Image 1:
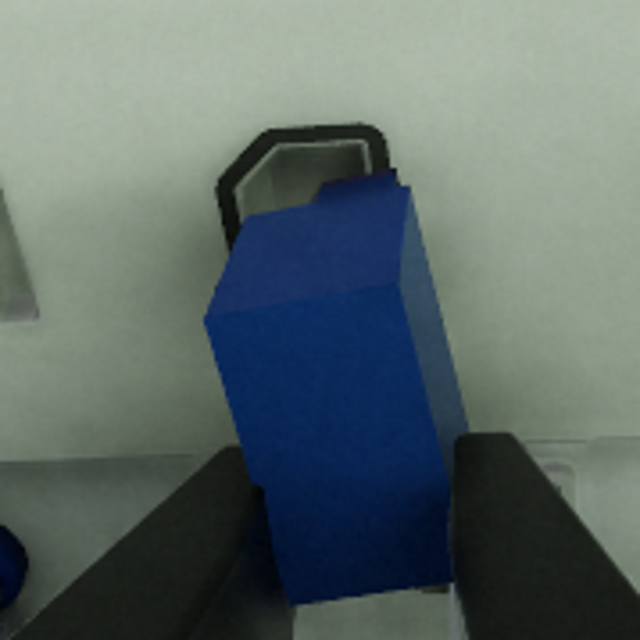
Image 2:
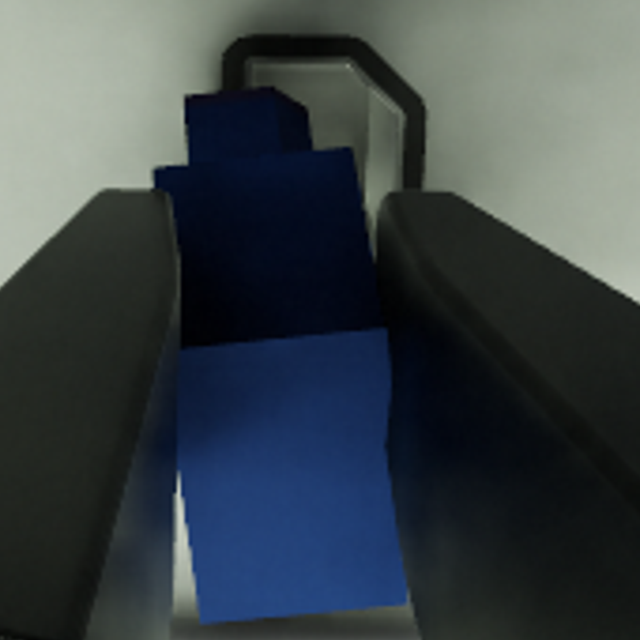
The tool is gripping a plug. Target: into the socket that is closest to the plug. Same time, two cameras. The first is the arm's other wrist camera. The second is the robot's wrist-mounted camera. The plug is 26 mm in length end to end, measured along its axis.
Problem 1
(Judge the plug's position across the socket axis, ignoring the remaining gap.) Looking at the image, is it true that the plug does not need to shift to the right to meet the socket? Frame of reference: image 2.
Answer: No
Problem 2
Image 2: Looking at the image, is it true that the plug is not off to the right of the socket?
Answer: Yes
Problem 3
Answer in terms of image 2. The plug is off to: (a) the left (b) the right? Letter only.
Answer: a
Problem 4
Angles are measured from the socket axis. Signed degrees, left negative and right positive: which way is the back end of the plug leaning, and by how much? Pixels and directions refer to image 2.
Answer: -4°
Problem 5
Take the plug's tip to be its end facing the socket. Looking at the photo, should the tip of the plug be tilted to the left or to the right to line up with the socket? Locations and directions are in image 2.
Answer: To the left.
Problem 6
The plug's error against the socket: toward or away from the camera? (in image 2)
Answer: Toward
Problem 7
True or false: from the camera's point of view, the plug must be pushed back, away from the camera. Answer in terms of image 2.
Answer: True
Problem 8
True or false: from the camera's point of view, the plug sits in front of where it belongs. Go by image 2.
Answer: True
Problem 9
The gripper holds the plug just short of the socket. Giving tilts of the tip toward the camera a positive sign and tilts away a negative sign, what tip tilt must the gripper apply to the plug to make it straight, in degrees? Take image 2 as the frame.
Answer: -14°
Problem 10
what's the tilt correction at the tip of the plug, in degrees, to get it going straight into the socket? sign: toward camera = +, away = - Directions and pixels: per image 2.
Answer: -14°
